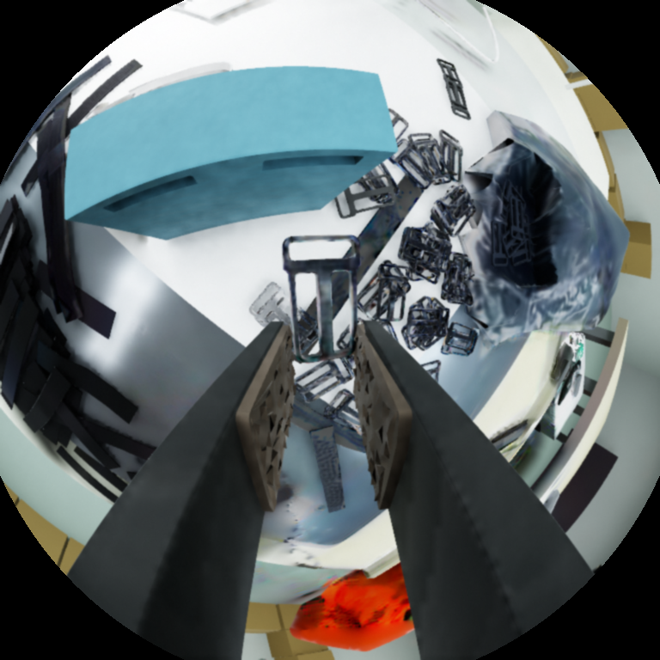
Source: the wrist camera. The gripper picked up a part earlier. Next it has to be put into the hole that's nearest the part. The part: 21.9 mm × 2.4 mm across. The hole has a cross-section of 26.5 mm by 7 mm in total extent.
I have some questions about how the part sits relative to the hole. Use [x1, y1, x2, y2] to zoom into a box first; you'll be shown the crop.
[140, 130, 500, 490]
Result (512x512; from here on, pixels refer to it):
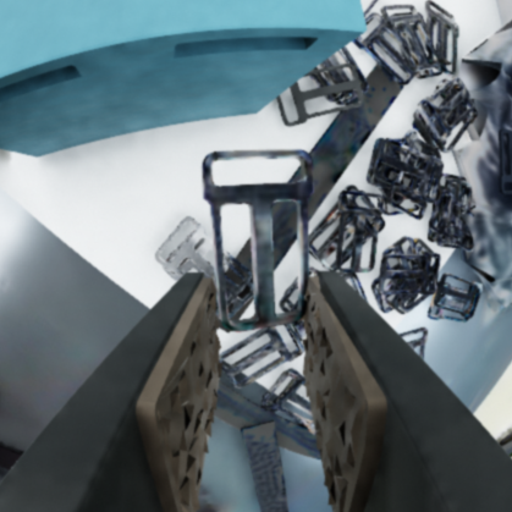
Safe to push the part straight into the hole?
Not yet. Swing the part's tail end 6° to the right, pivoting on its leading end. Turn it 2° anticlockwise, as seen from its tail end. Move the part 3.2 mm nearer to the camera. Then slide it straight in.
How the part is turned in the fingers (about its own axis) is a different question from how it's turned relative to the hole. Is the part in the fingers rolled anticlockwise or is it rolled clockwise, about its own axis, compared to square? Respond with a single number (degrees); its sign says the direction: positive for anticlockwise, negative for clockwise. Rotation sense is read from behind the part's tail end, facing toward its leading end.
-17
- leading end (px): (258, 149)
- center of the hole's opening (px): (246, 44)
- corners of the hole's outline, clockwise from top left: (174, 44), (319, 37), (306, 49), (173, 58)
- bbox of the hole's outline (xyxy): [173, 37, 319, 58]
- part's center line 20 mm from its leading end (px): (263, 252)
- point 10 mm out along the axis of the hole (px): (254, 93)
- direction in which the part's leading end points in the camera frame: [-0.04, -0.95, -0.29]
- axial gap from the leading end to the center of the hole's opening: 20.5 mm
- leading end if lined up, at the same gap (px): (262, 148)
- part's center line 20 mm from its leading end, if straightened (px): (273, 250)
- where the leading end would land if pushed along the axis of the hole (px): (243, 51)
